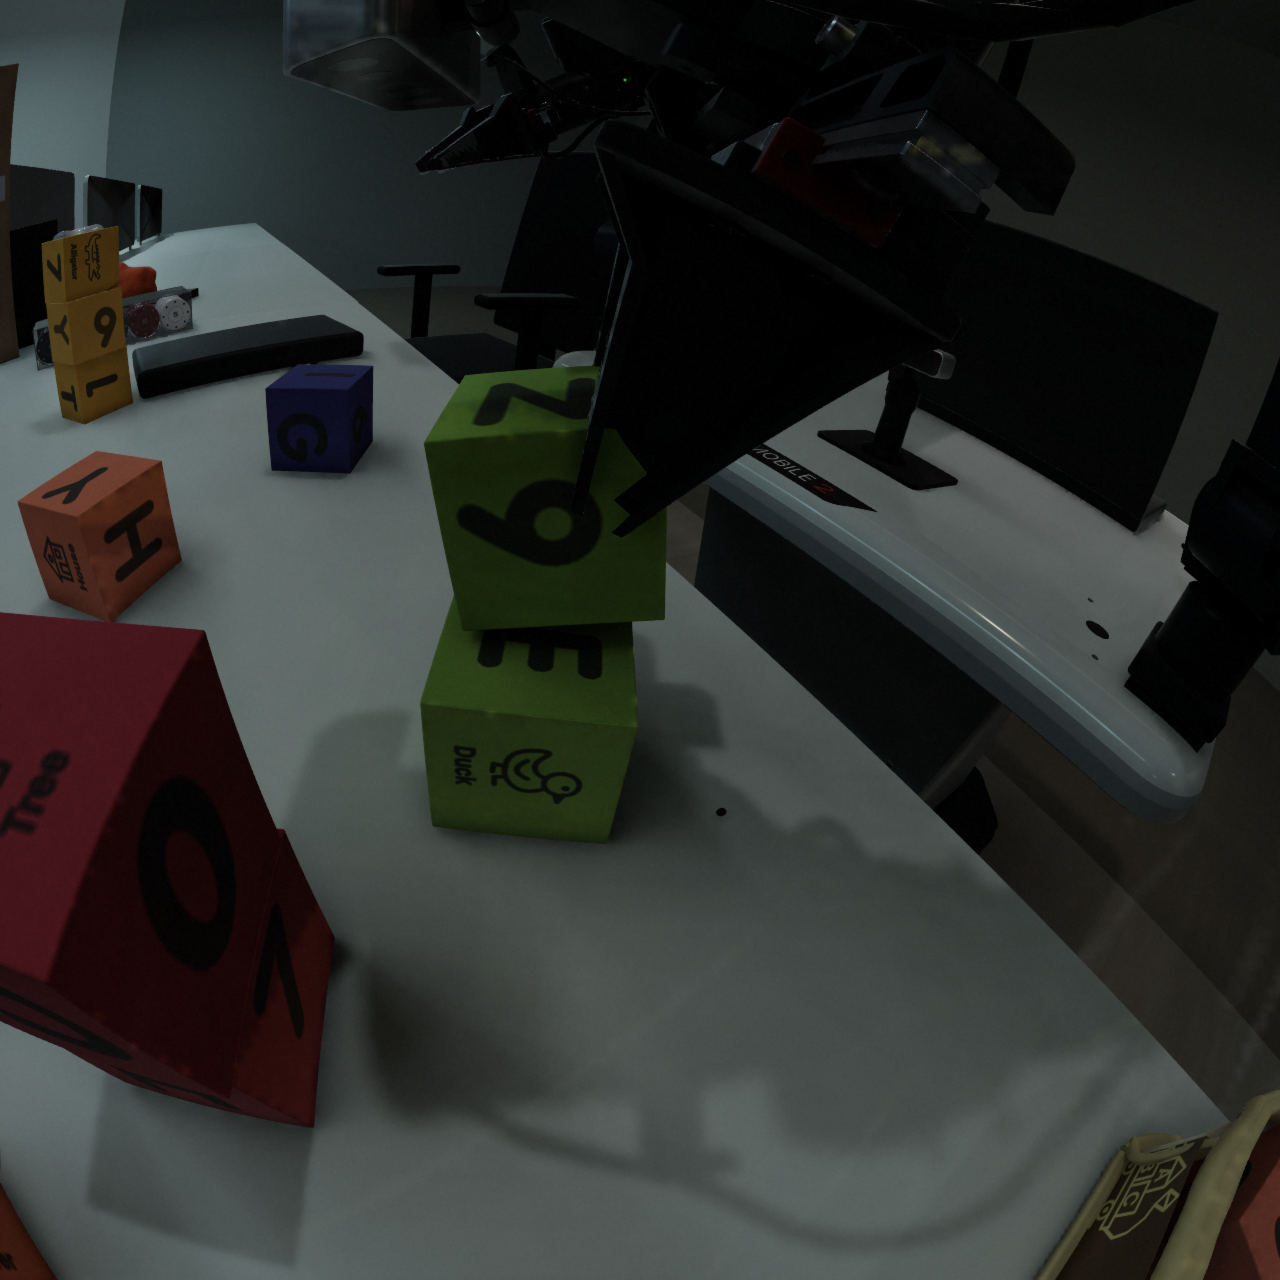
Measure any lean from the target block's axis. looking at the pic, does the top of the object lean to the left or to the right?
left

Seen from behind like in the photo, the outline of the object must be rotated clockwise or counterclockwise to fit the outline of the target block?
clockwise

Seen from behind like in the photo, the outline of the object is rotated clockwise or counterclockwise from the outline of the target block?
counterclockwise

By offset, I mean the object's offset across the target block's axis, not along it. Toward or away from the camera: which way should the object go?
Toward the camera

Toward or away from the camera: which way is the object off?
Away from the camera

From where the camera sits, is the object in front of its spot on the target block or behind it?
behind

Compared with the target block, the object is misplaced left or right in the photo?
Right
